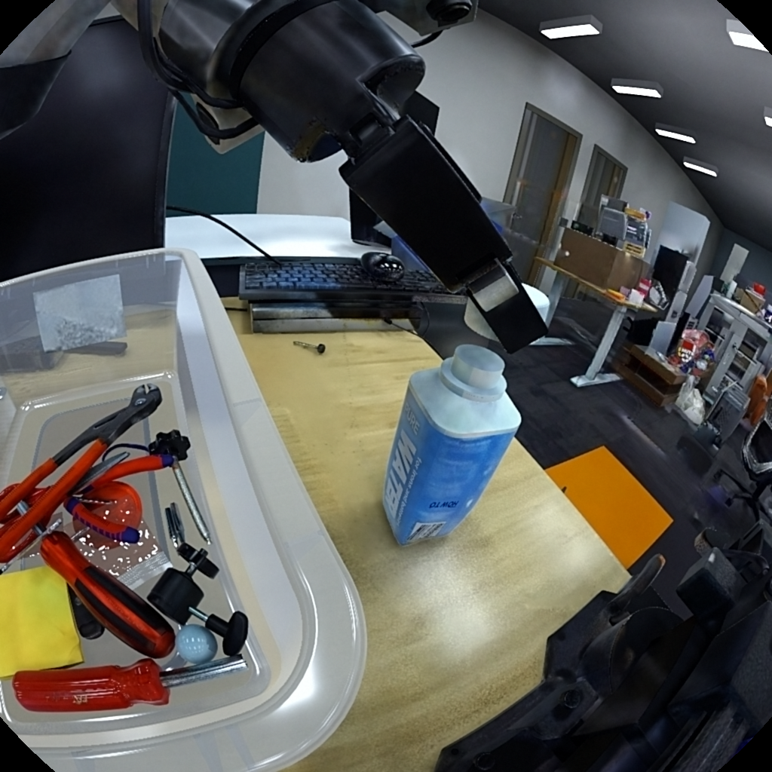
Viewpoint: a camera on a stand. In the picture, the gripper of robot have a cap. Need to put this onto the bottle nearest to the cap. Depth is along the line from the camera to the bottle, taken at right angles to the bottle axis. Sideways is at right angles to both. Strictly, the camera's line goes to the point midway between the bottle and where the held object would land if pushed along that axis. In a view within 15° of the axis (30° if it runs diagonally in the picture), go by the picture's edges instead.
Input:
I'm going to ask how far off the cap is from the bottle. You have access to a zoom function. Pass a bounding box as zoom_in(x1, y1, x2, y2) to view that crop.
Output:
zoom_in(420, 290, 540, 410)
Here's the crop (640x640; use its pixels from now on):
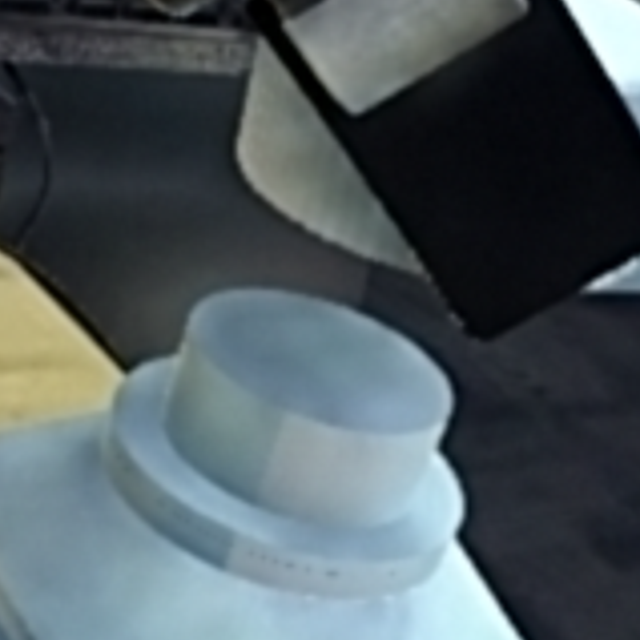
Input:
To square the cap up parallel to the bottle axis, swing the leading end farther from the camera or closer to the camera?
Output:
closer
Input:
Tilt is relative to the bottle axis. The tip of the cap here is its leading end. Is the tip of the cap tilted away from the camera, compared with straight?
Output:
Yes
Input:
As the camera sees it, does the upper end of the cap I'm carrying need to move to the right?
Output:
Yes
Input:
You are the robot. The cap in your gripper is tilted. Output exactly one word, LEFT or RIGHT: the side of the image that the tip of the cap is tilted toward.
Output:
RIGHT
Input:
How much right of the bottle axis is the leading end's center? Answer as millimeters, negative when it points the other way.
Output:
5.7
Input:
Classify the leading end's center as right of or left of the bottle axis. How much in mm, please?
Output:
5.7 mm right
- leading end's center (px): [441, 193]
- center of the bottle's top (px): [322, 357]
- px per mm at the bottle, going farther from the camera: 4.2
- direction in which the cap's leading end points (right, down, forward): [-0.08, 0.82, 0.57]
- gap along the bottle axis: 20.3 mm
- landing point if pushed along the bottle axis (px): [376, 372]
